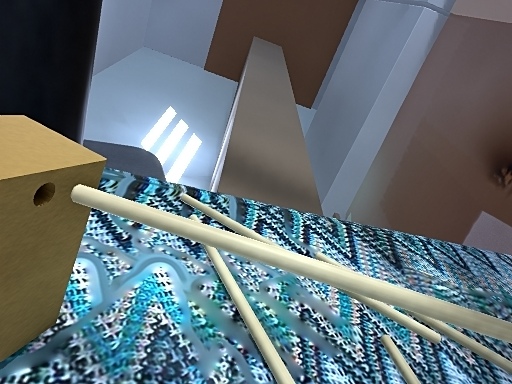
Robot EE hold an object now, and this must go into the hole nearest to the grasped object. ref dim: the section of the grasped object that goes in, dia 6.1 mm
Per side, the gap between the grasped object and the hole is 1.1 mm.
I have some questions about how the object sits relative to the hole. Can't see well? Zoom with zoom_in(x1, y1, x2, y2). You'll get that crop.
zoom_in(10, 110, 190, 290)
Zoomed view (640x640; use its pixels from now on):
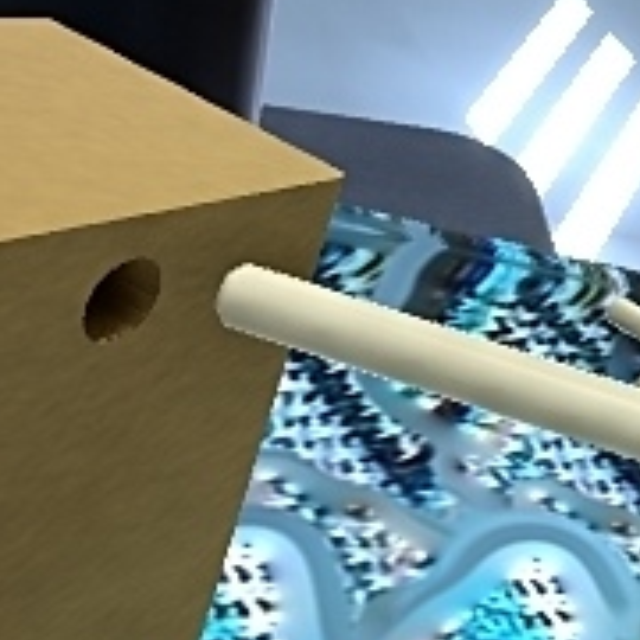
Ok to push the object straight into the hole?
No. Swing the object's tail end 11° toward the bottom of the picture and 11° toward the viewer, pivoting on its leading end. Shift the object 5.0 mm toward the bottom of the picture and 2.0 mm toward the viewer. Then slide it straight in.
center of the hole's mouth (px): [123, 300]
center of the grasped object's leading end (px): [227, 291]
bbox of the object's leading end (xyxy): [210, 260, 244, 322]
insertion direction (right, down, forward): [-0.88, -0.45, 0.14]
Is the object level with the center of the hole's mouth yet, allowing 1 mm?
no
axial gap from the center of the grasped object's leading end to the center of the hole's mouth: 6.5 mm
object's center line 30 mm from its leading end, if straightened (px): [510, 446]
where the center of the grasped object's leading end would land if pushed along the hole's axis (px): [169, 259]
